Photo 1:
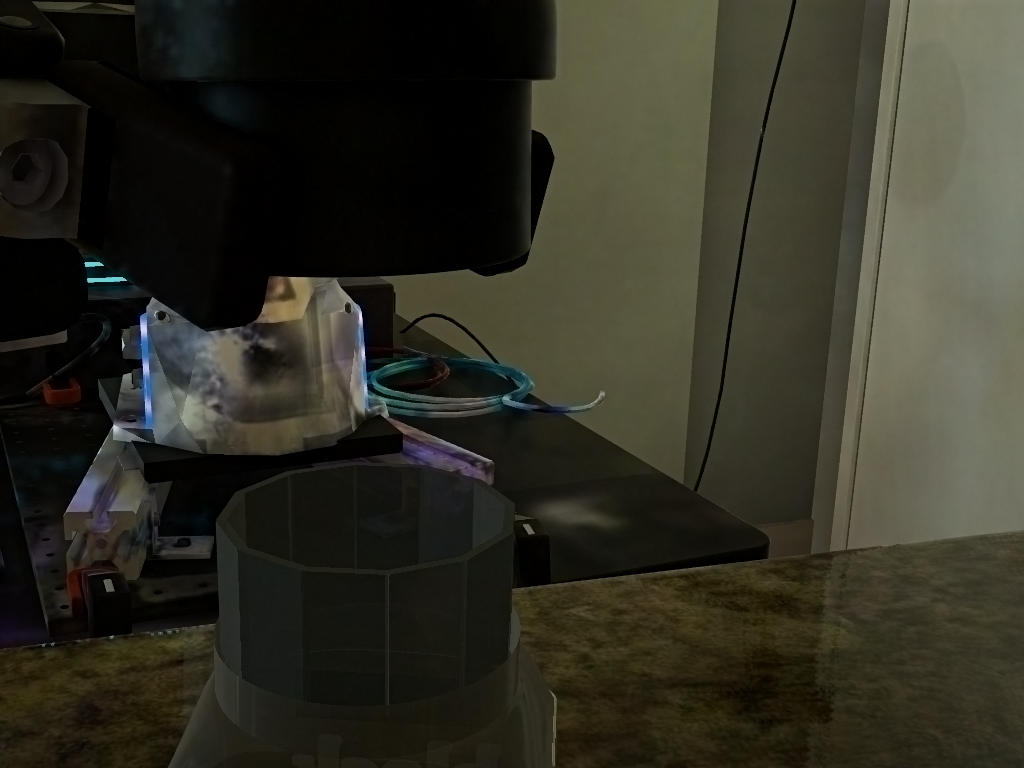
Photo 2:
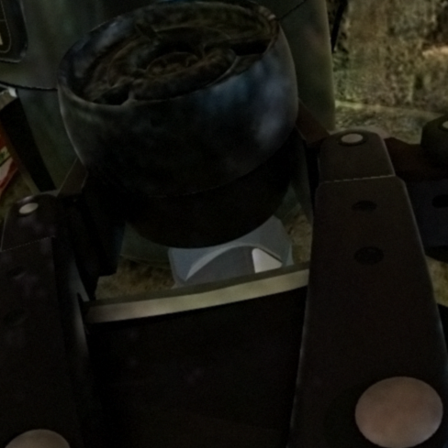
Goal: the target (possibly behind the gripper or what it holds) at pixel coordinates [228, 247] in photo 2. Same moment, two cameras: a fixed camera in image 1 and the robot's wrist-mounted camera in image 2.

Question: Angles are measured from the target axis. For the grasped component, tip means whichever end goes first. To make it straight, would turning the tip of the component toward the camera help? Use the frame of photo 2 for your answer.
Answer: Yes
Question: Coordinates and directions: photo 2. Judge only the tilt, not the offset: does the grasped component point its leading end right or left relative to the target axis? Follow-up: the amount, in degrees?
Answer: Right, 1°
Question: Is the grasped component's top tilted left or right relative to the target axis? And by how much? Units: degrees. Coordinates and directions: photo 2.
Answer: Left, 1°
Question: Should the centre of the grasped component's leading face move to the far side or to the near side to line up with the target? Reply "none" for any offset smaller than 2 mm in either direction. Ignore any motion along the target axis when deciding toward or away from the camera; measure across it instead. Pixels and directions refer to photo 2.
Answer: Far side
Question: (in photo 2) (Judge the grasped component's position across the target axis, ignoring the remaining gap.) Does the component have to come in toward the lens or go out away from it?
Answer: out
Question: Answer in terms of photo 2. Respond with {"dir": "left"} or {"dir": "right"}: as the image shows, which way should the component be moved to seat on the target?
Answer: {"dir": "right"}
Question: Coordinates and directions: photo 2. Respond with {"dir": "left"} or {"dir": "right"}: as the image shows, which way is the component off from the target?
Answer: {"dir": "left"}
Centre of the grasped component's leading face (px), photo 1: [356, 252]
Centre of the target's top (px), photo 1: [369, 512]
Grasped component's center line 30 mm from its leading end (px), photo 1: [348, 19]
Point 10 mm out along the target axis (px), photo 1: [369, 443]
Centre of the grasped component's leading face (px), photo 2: [203, 180]
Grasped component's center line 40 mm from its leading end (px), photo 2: [168, 48]
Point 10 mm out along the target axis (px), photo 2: [224, 227]
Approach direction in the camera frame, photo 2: [0.16, 0.81, 0.56]
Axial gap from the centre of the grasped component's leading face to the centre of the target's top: 35.1 mm
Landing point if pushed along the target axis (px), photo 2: [222, 260]
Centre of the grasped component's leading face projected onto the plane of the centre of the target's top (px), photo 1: [357, 497]
